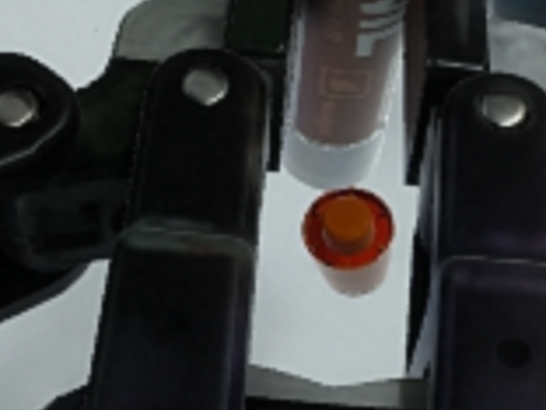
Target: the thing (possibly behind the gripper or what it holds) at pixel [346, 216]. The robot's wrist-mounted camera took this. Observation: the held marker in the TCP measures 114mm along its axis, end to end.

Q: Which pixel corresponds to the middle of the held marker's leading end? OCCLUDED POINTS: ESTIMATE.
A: (328, 144)

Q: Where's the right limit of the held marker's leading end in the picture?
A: (379, 138)

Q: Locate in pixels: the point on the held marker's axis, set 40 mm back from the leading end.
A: (347, 22)

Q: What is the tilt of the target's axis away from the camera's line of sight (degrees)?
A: 24.2 degrees

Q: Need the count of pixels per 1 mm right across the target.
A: 5.0

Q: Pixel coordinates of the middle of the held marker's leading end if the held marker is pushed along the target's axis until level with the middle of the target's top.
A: (344, 226)

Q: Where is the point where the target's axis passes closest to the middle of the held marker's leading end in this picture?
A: (331, 133)

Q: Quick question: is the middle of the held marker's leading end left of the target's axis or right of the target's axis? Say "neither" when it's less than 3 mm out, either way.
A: neither

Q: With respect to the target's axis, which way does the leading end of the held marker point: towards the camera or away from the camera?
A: Away

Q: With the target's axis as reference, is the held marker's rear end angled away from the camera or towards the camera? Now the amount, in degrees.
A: Towards, 2.8 degrees

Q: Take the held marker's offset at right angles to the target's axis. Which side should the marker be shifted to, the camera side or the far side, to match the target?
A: The far side, 2 mm.

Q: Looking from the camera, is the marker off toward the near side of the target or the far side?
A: Near side

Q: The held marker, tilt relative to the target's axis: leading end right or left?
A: Left
